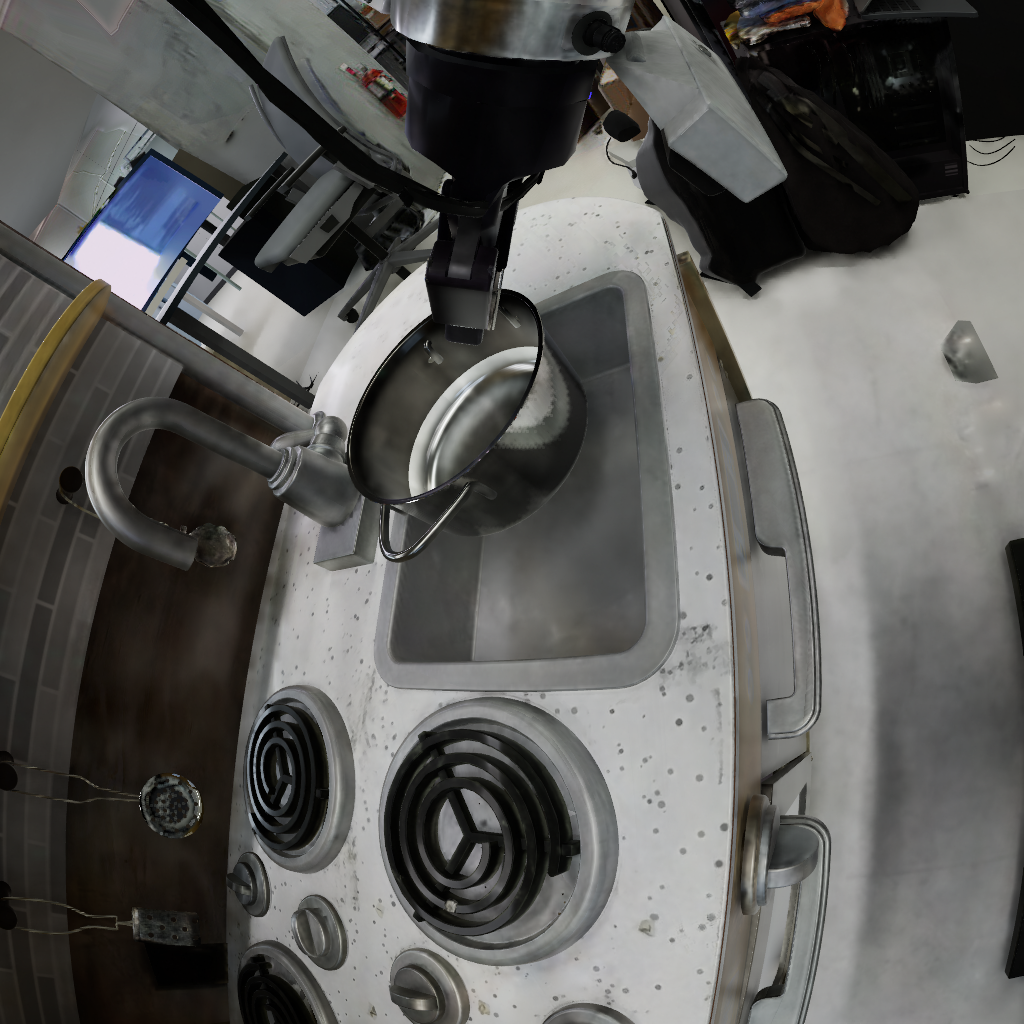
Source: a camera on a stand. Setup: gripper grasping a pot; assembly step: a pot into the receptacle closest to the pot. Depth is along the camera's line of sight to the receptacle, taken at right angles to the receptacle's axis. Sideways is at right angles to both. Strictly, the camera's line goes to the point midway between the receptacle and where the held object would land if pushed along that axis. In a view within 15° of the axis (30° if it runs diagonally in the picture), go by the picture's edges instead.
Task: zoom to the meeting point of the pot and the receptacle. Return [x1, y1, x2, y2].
[180, 110, 800, 730]
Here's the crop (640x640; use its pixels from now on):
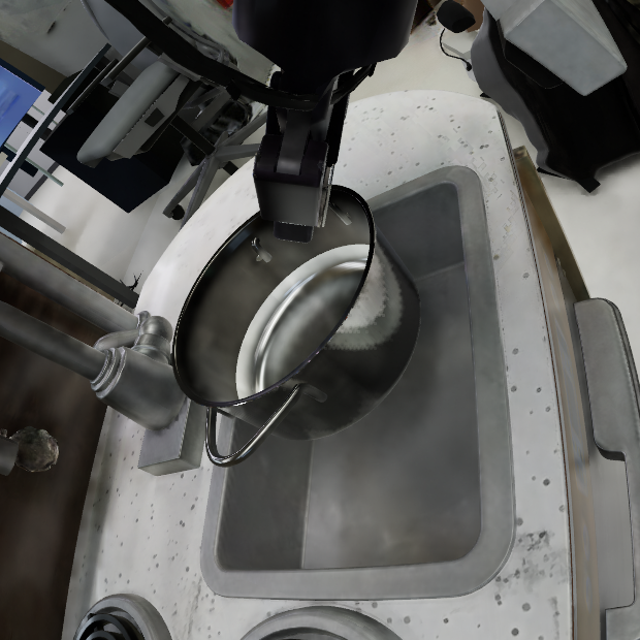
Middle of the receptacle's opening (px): (338, 362)
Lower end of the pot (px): (333, 346)
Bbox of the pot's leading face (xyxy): [262, 270, 415, 433]
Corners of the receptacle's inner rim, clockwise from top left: (263, 261), (455, 174), (480, 559), (212, 571)
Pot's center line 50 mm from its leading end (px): (275, 298)
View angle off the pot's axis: 48°
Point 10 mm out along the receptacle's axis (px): (327, 354)
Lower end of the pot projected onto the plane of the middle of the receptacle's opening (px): (337, 349)
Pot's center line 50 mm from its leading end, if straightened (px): (273, 299)

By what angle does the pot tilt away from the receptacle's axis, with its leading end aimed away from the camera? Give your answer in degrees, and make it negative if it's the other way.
1

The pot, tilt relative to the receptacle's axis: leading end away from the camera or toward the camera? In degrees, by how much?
Away, 1°

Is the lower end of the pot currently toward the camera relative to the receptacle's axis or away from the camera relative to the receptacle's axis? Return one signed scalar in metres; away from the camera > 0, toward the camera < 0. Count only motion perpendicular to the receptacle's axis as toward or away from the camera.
0.0074
